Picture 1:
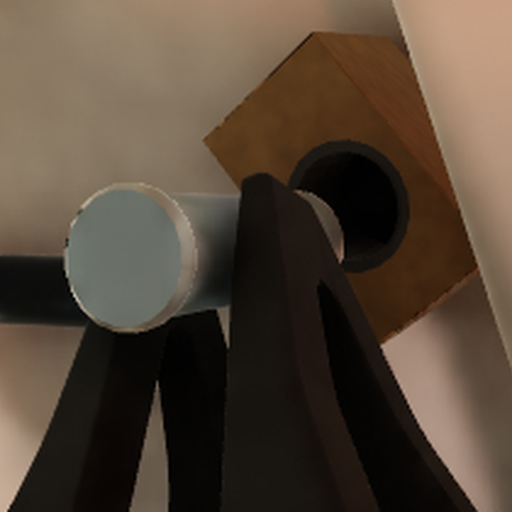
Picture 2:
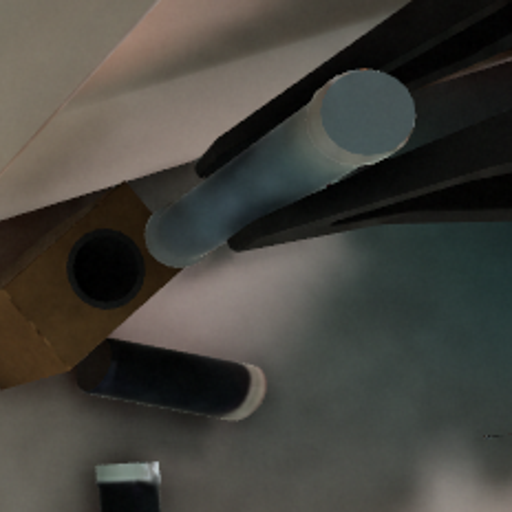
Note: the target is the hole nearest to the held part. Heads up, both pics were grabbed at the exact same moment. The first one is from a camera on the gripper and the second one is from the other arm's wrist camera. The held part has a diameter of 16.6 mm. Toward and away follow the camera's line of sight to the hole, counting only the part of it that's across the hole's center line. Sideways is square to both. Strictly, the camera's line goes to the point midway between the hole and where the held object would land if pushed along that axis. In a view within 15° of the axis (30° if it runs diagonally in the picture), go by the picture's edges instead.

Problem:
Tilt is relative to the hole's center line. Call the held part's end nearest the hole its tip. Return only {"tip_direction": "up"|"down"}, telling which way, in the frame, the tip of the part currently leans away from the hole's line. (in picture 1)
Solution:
{"tip_direction": "down"}
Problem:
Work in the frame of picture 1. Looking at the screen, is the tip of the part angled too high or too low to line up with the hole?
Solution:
Too low
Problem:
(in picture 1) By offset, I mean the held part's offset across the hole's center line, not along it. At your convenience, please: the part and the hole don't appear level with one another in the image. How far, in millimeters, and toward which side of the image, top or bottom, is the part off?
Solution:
Toward the bottom, 3.1 mm
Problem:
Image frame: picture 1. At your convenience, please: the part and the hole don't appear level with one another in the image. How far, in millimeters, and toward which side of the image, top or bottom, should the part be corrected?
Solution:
Toward the top, 3.1 mm
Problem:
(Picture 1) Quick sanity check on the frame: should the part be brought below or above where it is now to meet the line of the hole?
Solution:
Above
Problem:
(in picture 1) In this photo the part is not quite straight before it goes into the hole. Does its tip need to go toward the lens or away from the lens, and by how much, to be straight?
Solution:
Toward the lens, 5°
